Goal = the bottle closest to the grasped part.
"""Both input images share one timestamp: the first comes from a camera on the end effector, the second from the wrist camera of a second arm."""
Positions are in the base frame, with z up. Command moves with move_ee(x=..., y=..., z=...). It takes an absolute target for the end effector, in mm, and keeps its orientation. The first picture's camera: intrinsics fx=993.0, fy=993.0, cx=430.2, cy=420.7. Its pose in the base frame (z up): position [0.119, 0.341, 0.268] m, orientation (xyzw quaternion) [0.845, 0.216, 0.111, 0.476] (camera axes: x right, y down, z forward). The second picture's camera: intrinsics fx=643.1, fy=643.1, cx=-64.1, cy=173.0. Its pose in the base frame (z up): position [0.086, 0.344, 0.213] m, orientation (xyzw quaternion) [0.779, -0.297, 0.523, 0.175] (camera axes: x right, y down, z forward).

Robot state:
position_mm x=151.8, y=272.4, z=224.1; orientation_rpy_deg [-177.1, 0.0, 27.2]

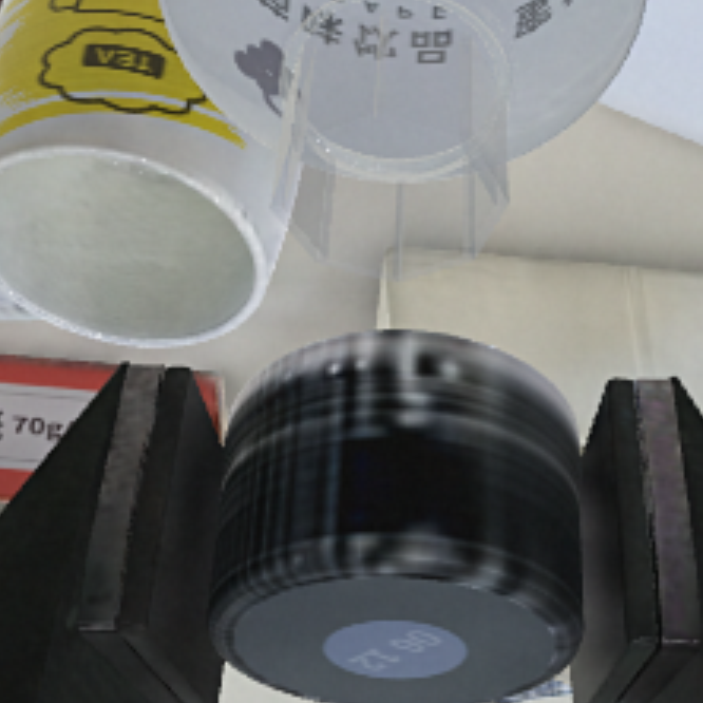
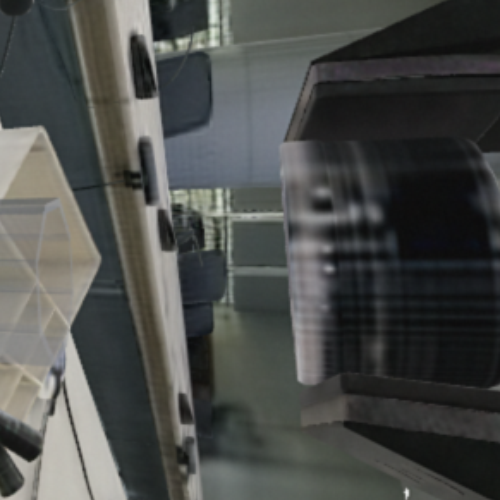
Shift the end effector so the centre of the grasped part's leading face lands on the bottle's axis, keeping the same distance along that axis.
move_ee(x=150.8, y=268.6, z=224.1)
